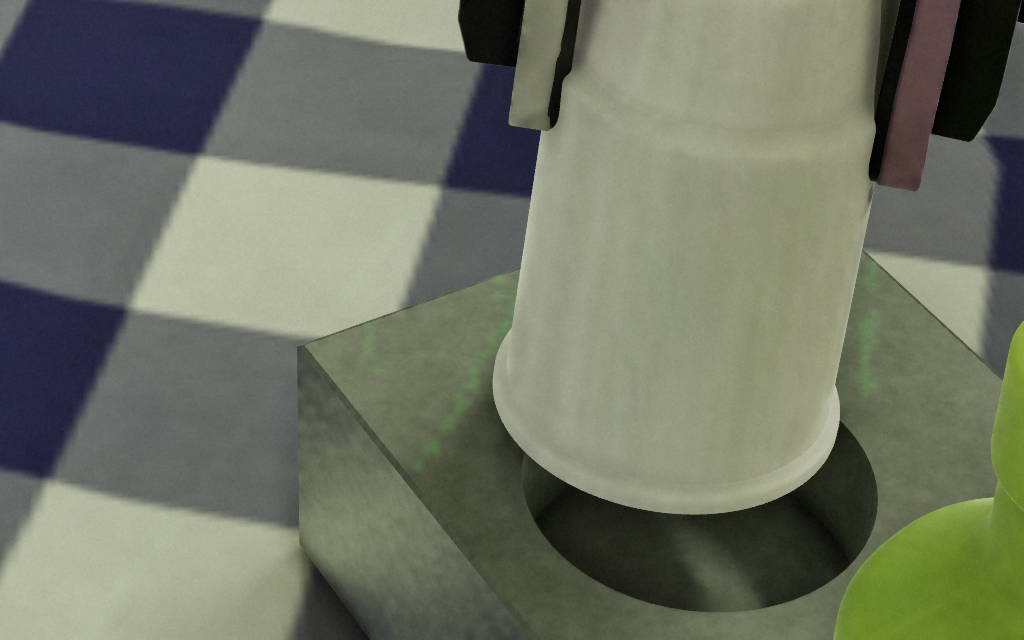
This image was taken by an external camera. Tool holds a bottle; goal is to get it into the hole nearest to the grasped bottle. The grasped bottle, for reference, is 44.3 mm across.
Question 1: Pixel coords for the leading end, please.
(664, 400)
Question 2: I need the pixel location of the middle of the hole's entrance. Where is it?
(699, 480)
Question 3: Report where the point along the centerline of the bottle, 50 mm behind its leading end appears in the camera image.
(723, 65)
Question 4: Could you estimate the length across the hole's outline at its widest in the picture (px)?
357 px
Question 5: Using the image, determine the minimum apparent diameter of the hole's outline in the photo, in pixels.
246 px
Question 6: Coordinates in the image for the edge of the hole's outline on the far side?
(713, 363)
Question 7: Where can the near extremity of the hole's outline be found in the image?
(684, 610)
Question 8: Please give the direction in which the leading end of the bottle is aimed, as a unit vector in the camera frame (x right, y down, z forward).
[-0.10, 0.79, 0.60]
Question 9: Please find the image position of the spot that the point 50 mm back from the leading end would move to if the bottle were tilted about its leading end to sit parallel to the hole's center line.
(702, 79)
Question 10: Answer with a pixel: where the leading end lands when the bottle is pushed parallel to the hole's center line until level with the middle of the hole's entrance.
(660, 434)
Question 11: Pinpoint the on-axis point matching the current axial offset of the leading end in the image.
(704, 446)
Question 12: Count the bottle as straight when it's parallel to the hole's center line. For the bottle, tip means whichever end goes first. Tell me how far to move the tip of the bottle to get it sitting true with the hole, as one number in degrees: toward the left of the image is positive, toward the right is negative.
-2°
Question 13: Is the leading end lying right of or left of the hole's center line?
left
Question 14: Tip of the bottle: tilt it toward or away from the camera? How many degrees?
Away, 4°
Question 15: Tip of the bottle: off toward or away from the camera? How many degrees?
Toward, 4°
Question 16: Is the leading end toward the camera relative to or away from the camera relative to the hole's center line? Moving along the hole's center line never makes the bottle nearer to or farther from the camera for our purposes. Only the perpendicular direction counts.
away
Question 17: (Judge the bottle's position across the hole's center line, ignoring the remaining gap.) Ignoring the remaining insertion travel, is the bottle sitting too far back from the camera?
Yes.
